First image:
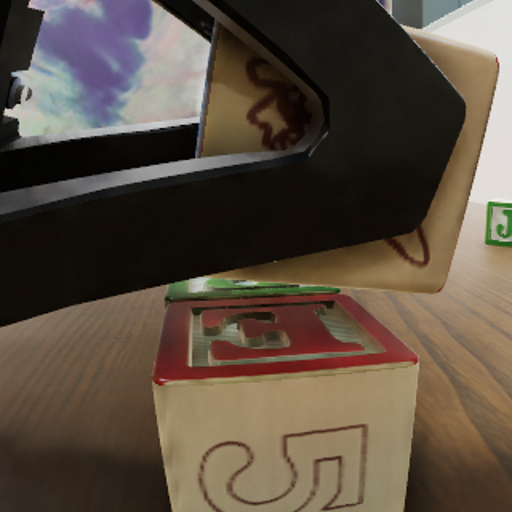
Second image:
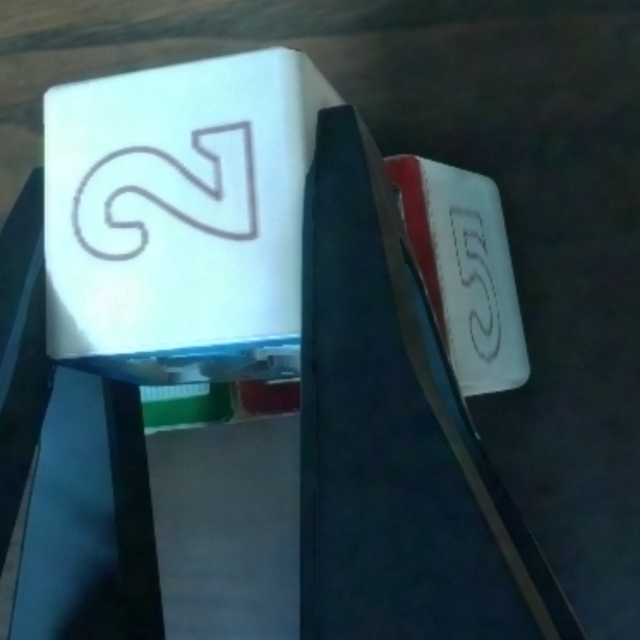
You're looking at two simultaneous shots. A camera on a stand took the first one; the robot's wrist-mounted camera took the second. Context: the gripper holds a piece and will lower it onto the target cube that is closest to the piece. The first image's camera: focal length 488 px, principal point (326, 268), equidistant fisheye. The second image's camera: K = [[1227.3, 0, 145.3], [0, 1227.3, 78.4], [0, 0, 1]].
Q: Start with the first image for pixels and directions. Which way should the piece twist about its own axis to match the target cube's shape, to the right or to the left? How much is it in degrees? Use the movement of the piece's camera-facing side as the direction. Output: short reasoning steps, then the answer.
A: Across its leading end, its midline runs from (189, 235) to (399, 254)
Matched to the target cube, that would run from (189, 235) to (398, 253)
So it's rolled about 1° to the left
Final answer: 1° right
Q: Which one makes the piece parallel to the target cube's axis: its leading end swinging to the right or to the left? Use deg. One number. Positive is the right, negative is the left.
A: 9
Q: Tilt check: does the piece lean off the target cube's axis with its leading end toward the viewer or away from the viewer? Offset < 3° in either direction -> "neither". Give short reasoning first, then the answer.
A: If it were straight, the piece would be seen about 80° from end-on
It's seen about 70° from end-on
Its back end leans 80 - 70 = 10° toward the viewer, so its leading end points away from the viewer
Final answer: away
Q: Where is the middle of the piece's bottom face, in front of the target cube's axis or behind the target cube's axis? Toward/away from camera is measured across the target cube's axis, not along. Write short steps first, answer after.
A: The first image: leading end at (299, 244), target cube at (273, 326)
The second image: leading end at (255, 255), target cube at (327, 287)
Let g be the gap along the axis, d the offset away from the first image's camera, and s the offset to the right in the first image
s ≈ 3.5 mm
In the first image it looks 11.1 mm out along the axis: 0.94 g + 0.33 d - 0.01 s = 11.1
In the second image it looks 8.9 mm out along the axis: 0.42 g + 0.91 d = 8.9
Solving: g = 10.0 mm, d = 5.1 mm
Final answer: behind
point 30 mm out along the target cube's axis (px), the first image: (273, 91)
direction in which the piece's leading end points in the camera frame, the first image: [-0.18, 0.91, 0.37]
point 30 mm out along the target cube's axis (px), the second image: (207, 282)
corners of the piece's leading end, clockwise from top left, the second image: (141, 155), (361, 122), (385, 369), (148, 388)
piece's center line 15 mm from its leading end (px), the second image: (215, 230)
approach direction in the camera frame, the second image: [0.55, 0.16, 0.82]
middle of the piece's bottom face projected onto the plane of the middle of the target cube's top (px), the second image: (291, 258)
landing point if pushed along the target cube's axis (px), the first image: (298, 314)
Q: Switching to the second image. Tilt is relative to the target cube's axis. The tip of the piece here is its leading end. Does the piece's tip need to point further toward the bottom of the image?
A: No
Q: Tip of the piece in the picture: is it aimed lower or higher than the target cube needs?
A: lower
